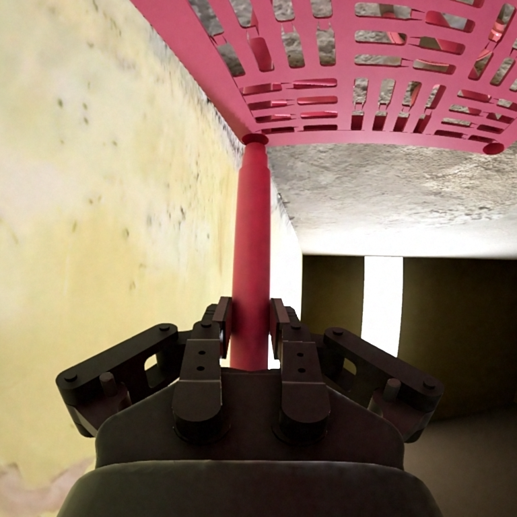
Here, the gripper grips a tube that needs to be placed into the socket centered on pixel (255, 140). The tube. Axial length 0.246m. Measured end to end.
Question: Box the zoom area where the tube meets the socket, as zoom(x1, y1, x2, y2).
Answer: zoom(210, 100, 330, 220)
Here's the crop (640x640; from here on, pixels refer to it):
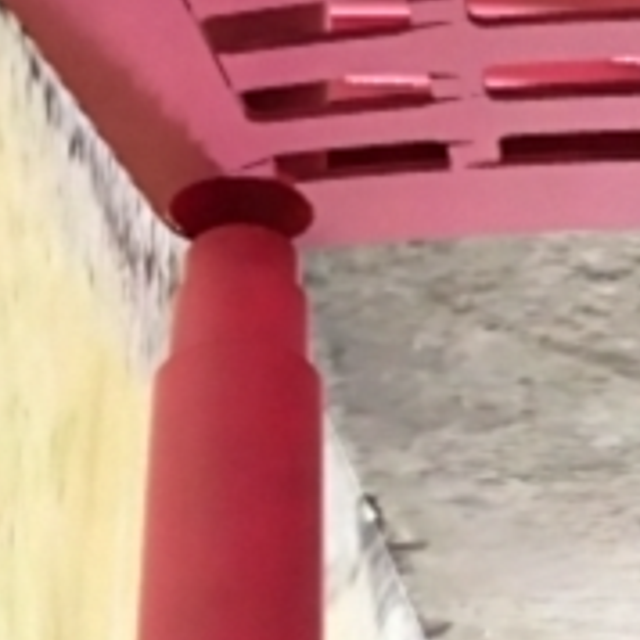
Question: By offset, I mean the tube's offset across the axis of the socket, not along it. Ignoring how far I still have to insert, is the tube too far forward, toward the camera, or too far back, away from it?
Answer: It's too far back.
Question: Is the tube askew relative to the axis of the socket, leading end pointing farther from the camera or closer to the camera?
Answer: Farther
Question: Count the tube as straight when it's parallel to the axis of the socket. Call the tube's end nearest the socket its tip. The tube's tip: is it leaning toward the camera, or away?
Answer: away
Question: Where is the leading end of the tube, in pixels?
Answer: (242, 263)
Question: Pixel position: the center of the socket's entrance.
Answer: (241, 212)
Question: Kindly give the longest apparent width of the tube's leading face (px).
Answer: 119 px
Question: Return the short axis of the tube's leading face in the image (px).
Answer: 76 px
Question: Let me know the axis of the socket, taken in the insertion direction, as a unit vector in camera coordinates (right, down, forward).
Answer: [0.04, -1.00, 0.07]
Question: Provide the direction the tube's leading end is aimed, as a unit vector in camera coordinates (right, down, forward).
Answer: [0.02, -0.96, 0.29]
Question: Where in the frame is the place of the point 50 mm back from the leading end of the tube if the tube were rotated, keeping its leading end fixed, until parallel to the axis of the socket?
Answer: (228, 573)
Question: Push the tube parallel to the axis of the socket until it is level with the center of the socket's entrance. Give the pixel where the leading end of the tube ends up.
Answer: (242, 247)
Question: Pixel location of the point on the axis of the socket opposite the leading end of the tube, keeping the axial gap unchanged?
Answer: (240, 228)
